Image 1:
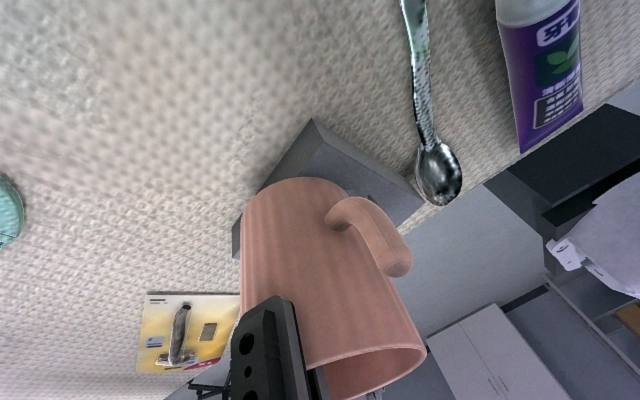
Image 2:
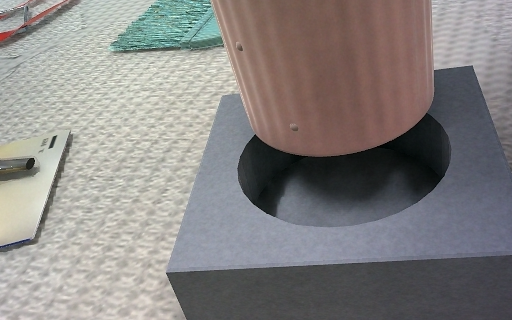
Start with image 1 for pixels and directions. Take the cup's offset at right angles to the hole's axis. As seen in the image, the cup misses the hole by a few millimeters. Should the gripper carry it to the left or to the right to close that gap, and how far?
To the right, 21 mm

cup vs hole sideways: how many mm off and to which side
21 mm, left

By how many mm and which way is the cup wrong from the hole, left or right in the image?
21 mm left

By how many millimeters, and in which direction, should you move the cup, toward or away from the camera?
25 mm away from the camera

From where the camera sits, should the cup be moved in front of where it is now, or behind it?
behind

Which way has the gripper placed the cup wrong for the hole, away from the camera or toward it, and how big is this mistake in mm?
Toward the camera, 25 mm.
